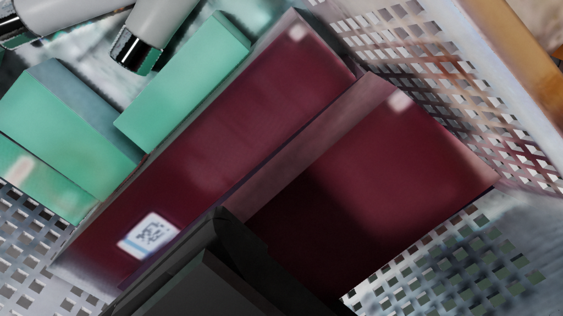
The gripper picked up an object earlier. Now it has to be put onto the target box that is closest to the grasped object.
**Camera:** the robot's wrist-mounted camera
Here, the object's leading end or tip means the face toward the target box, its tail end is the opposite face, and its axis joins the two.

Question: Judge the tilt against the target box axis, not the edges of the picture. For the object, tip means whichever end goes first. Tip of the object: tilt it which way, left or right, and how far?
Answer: 2.2° to the left
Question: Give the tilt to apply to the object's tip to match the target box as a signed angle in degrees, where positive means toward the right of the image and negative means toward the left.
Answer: -2.2°
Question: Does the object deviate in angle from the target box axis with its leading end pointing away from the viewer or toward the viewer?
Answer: away
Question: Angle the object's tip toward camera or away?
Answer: toward
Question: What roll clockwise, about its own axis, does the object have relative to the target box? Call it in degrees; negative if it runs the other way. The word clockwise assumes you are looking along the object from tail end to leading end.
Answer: -0.6
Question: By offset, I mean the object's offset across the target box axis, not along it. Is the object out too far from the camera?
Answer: No
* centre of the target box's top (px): (262, 217)
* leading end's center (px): (261, 232)
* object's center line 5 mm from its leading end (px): (261, 237)
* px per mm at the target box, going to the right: 1.6
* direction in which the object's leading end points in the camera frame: [0.00, -0.32, 0.95]
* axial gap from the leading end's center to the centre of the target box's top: 23 mm
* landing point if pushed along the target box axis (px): (262, 210)
